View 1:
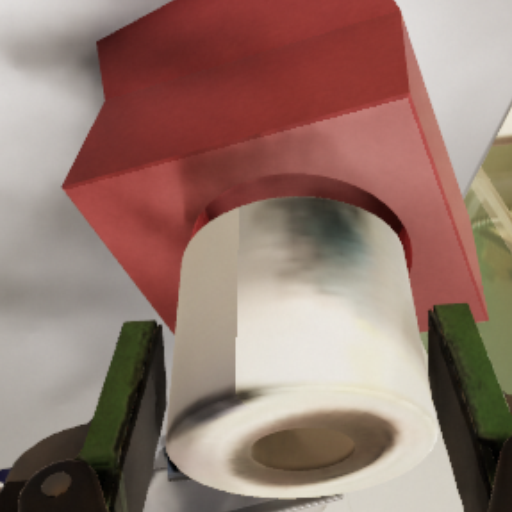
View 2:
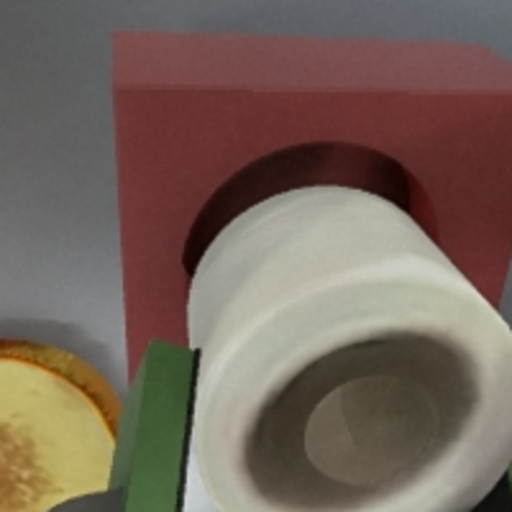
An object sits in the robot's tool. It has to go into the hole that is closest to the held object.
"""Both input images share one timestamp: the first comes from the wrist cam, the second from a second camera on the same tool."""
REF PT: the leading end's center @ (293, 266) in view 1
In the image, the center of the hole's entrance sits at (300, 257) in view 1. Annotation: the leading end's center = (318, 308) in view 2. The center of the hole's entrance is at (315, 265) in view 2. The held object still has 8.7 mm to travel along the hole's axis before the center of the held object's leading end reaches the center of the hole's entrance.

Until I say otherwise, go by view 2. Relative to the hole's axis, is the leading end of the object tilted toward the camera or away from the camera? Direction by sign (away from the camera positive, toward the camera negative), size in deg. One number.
9
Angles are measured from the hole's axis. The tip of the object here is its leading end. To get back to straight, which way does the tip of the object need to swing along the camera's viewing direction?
Toward the camera
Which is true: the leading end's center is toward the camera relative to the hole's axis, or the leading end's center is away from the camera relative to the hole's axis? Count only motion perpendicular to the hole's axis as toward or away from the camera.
Away
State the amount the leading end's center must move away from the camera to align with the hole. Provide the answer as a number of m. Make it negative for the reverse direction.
-0.0050
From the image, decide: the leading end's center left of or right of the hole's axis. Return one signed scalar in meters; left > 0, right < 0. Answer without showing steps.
0.0033
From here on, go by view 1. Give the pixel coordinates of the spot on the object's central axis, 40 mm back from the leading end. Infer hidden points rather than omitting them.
(301, 418)
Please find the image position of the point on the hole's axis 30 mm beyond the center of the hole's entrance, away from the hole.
(292, 350)
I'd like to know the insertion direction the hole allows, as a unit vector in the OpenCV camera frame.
[0.07, -0.60, 0.80]
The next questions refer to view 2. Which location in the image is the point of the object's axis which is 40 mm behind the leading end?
(360, 409)
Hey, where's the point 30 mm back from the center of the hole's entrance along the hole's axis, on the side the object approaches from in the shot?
(350, 344)
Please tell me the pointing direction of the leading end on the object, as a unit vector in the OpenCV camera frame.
[-0.19, -0.39, 0.90]
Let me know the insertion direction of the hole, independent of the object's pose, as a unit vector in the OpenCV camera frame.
[-0.24, -0.52, 0.82]
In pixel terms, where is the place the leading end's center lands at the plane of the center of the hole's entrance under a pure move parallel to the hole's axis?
(309, 287)
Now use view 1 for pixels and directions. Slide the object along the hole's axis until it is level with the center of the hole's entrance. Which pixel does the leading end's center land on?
(295, 242)
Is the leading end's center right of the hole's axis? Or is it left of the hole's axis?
Left
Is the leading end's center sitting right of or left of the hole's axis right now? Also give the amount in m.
Left, 0.0017 m
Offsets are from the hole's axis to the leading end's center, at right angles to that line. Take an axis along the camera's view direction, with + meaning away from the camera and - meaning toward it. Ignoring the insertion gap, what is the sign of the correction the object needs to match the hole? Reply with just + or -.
+
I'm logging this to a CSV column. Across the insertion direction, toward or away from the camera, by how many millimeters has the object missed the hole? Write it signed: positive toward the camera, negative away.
5.8
